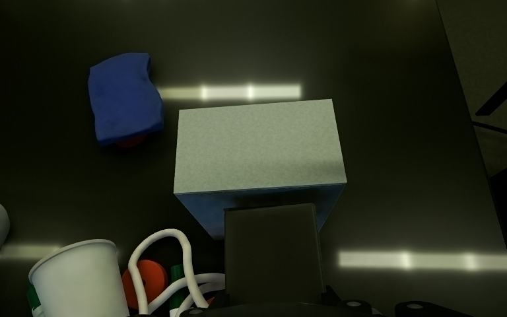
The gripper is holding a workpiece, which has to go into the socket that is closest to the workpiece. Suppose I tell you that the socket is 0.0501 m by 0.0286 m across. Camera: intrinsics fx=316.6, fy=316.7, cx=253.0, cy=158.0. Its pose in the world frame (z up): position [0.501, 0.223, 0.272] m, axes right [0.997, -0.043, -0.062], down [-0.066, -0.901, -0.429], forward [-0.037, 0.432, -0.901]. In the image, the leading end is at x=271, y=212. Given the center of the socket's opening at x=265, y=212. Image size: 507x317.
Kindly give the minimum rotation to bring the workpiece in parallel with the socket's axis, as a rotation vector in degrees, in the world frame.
[-2, 0, 0]
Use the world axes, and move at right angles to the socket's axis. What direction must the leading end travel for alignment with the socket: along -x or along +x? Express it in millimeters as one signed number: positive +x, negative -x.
-3.7
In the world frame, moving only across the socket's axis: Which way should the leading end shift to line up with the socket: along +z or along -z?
-z
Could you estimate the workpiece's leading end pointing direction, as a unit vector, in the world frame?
[0.00, 1.00, 0.03]
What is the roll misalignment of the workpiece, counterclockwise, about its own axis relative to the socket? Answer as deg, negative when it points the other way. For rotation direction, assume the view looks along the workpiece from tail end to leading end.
+8.0
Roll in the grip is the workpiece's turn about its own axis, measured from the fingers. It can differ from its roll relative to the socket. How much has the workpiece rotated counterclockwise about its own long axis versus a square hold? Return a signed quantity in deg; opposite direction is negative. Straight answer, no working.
+7.3
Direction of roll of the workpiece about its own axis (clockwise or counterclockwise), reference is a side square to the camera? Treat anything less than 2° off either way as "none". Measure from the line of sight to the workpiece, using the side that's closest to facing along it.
Counterclockwise
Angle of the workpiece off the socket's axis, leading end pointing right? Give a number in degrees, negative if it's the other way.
-0.2
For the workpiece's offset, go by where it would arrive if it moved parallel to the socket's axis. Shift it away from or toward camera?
Away
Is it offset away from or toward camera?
Toward
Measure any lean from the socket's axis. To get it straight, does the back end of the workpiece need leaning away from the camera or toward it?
Toward the camera
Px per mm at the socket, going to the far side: 0.4
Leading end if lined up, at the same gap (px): x=266, y=224
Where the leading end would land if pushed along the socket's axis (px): x=270, y=198
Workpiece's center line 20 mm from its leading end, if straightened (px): x=274, y=250
